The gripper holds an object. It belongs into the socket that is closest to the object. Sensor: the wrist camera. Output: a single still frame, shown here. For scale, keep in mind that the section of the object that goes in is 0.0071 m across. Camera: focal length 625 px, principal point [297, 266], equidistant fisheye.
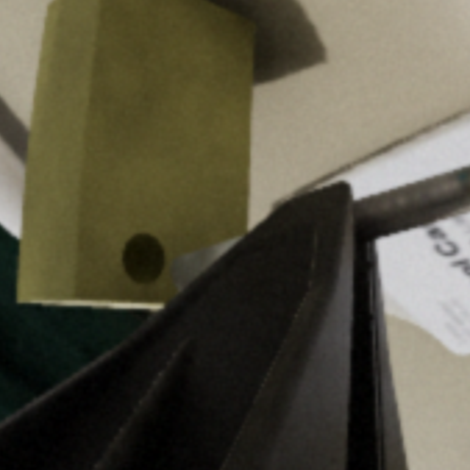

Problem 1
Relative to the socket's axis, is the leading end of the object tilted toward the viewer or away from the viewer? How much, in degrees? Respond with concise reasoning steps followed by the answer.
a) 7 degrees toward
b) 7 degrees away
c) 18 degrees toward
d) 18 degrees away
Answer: If it were straight, the object would be seen about 38° from end-on
It's seen about 56° from end-on
Its tail end leans 56 - 38 = 18° away from the viewer, so its leading end points toward the viewer
Final answer: c
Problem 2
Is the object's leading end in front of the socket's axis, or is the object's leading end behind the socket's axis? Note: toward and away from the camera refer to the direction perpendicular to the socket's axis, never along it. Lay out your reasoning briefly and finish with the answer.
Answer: Leading end at [182, 275], socket at [144, 258]
Gap along the axis ≈ 9.8 mm
Pushed straight in, it lands at [152, 277]
Its miss has a component of 6.6 px away from the viewer
Scale that way ≈ 4.07 px/mm
Offset = 6.6 / 4.07 = 1.6 mm
Final answer: behind
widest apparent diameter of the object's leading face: 38 px
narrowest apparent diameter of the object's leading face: 21 px
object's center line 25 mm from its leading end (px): [298, 239]
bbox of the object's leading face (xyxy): [170, 256, 193, 293]
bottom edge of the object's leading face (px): [186, 293]
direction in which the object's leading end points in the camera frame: [-0.88, 0.25, 0.40]
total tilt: 20 degrees
